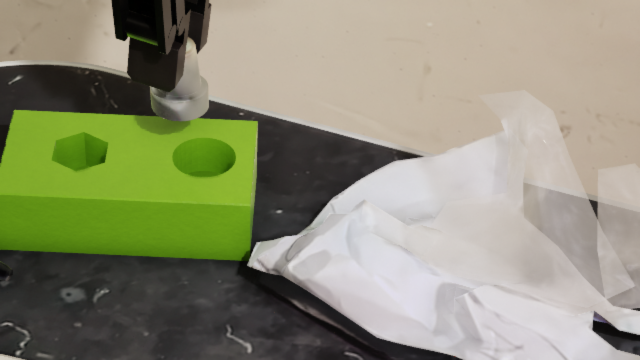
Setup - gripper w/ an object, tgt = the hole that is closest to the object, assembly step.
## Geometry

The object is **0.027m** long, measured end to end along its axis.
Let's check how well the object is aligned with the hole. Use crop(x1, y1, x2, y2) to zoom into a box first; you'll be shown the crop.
crop(100, 60, 280, 240)
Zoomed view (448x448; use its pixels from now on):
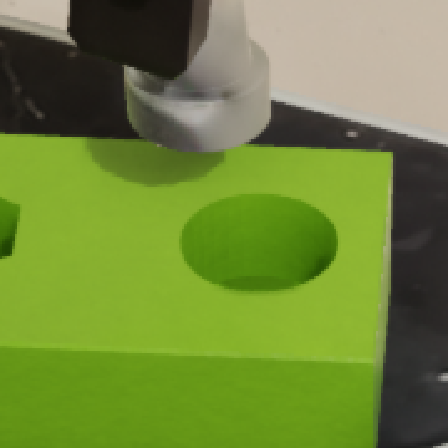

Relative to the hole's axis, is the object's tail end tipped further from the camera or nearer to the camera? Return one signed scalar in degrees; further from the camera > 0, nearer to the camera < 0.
4

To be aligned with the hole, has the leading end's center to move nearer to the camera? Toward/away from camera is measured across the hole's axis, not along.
yes

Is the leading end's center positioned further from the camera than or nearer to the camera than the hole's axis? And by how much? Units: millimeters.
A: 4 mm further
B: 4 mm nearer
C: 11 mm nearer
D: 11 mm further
A

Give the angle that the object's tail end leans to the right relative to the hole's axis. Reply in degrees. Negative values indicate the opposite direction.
1

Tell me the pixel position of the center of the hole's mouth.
[259, 241]

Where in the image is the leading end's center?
[199, 114]

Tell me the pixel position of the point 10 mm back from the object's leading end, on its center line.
[199, 56]

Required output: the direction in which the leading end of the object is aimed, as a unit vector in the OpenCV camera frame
[-0.05, 0.80, 0.60]

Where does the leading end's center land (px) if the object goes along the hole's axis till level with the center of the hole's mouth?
[201, 225]
